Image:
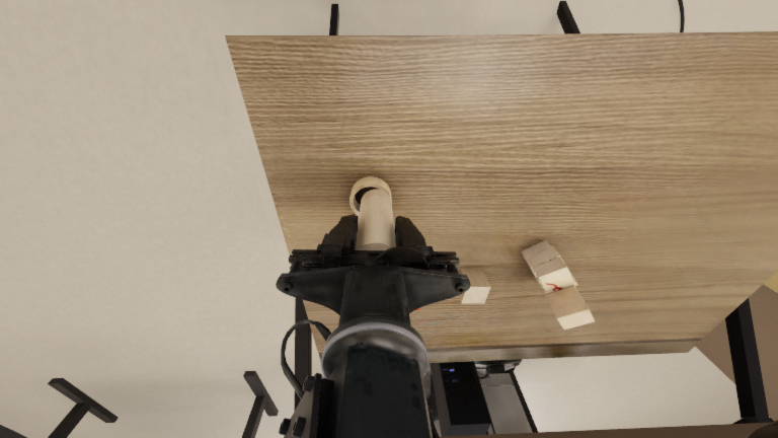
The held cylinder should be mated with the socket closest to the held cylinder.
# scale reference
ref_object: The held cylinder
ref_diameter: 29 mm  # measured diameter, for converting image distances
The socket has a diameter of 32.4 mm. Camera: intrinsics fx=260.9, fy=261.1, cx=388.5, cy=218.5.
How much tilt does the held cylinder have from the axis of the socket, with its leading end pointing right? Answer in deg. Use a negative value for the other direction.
0
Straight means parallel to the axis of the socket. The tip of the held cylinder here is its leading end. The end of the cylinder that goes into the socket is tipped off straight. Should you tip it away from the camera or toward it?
toward
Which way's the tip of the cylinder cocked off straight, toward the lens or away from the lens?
Away
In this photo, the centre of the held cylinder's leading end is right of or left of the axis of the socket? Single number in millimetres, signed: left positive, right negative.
-5
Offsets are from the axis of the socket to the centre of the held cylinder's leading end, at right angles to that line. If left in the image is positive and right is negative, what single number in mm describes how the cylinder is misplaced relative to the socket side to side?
-5 mm
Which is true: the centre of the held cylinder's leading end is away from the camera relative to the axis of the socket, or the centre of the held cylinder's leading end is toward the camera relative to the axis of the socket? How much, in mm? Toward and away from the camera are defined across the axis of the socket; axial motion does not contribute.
toward, 2 mm
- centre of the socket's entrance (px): (370, 202)
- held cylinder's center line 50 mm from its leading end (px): (376, 229)
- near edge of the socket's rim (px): (371, 186)
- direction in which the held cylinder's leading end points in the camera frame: [-0.04, -0.47, 0.88]
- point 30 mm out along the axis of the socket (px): (369, 219)
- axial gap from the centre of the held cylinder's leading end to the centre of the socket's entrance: 5 mm
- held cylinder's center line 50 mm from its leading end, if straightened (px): (375, 234)
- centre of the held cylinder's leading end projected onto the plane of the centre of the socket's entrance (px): (376, 200)
